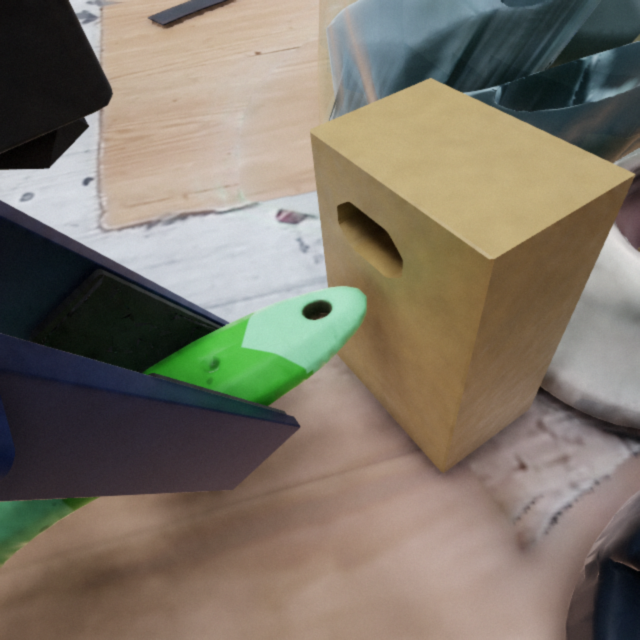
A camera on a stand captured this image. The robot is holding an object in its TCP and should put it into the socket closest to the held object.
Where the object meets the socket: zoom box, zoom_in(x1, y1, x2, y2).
zoom_in(210, 170, 580, 540)
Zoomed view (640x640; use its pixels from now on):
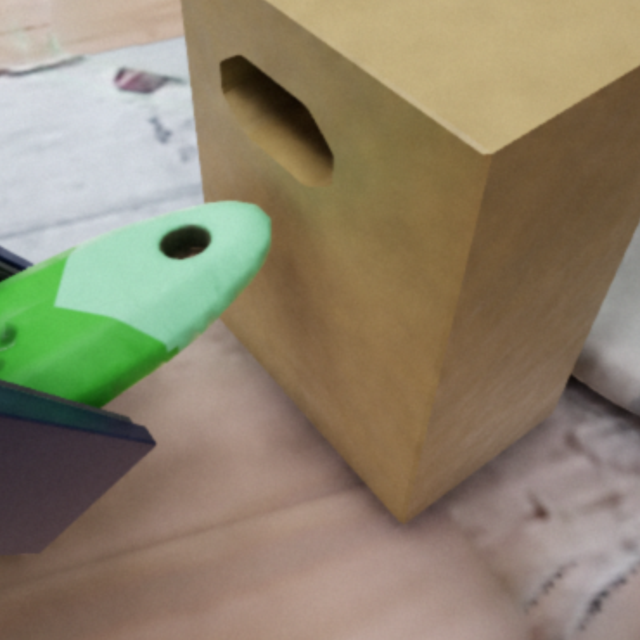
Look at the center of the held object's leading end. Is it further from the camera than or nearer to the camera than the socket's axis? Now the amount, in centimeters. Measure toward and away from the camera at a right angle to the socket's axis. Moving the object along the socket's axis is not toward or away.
1.1 cm further
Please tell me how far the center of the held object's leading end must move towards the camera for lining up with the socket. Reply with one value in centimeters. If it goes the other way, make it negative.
1.1
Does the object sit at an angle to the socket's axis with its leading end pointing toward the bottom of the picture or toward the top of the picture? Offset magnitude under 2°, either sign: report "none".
none
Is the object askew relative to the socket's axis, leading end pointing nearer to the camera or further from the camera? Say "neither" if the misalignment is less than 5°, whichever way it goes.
neither
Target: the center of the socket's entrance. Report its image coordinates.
(273, 121)
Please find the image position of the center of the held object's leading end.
(264, 218)
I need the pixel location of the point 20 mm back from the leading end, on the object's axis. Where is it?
(167, 274)
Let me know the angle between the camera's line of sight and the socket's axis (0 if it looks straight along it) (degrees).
63
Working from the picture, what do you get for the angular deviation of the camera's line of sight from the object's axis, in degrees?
67
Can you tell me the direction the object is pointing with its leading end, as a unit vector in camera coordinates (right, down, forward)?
[0.83, -0.48, 0.29]
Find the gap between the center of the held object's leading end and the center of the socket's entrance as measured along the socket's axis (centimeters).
0.5
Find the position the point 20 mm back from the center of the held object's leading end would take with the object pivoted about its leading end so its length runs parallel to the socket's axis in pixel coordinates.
(166, 273)
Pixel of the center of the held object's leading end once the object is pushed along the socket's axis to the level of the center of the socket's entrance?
(286, 205)
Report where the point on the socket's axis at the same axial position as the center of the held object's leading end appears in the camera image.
(249, 133)
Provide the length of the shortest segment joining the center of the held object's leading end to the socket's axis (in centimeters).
1.7
